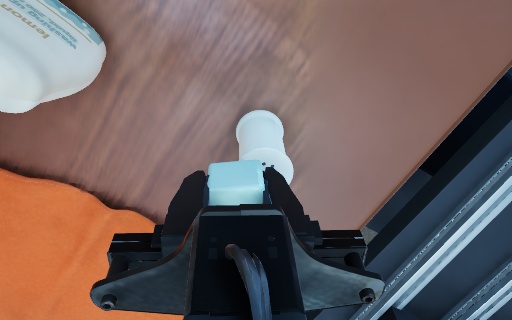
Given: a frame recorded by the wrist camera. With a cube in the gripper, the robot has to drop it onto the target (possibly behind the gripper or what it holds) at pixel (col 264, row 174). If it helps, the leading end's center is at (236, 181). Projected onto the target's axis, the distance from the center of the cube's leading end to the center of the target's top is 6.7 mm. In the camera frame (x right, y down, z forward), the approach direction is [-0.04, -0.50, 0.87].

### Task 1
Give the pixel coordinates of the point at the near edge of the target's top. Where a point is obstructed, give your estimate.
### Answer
(263, 148)

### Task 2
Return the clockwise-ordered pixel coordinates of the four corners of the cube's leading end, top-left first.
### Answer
(208, 162), (260, 157), (263, 200), (214, 204)

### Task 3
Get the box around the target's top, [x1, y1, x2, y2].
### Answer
[235, 148, 293, 198]

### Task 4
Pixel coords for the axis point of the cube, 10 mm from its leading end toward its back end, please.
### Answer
(237, 193)

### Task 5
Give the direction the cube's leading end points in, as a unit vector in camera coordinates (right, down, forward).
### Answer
[-0.06, -0.49, 0.87]

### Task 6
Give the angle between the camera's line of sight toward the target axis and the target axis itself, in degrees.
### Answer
32

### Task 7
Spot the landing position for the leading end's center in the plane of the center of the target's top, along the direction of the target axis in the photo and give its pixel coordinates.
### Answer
(236, 174)

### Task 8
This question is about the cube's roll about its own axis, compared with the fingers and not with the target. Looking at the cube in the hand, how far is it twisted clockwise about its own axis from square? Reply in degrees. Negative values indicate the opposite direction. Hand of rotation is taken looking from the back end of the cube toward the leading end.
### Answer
-6

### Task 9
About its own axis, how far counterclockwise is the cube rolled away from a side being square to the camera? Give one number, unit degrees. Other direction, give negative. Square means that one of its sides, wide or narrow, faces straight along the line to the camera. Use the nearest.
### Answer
4

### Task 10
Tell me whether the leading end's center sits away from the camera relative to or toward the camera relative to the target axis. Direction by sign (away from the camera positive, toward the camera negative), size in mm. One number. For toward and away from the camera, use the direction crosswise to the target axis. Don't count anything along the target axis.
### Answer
-0.7
